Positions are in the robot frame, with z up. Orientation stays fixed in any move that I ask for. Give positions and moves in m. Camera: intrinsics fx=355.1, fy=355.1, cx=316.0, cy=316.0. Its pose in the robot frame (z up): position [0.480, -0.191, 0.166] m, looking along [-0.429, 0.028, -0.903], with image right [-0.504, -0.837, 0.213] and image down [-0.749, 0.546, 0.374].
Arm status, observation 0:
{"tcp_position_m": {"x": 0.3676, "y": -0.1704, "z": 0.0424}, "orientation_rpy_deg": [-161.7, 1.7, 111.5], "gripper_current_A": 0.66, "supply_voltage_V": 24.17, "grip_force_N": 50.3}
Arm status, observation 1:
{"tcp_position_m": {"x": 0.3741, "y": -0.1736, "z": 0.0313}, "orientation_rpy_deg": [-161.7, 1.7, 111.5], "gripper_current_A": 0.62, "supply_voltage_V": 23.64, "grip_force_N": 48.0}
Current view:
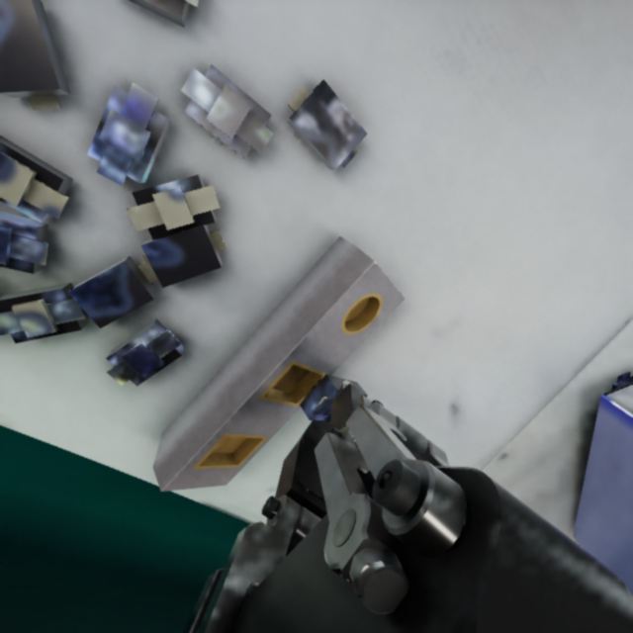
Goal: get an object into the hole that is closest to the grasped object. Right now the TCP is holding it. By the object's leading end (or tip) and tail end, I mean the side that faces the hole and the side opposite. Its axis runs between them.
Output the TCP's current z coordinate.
0.0313
